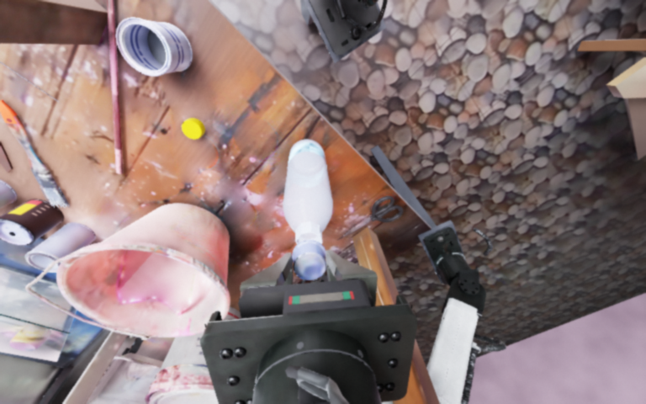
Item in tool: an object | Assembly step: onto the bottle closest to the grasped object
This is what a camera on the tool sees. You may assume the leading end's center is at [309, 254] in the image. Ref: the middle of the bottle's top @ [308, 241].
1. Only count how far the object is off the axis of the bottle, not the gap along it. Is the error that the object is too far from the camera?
Yes

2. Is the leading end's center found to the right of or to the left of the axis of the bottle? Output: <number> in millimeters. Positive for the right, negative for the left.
0.1

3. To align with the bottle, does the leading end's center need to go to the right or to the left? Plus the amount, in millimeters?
0.1 mm left

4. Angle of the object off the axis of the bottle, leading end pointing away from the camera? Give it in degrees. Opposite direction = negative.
14

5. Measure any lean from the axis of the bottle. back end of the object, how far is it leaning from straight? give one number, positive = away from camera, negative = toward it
-14°

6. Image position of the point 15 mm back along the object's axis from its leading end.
[309, 263]

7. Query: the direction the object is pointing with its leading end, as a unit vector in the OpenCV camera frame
[-0.08, -0.34, 0.94]

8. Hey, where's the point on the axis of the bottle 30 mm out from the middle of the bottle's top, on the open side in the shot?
[309, 265]

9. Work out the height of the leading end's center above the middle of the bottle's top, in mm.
12.4

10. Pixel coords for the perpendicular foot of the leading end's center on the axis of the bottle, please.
[309, 250]

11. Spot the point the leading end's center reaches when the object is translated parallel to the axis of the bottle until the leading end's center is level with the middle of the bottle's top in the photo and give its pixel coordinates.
[309, 245]
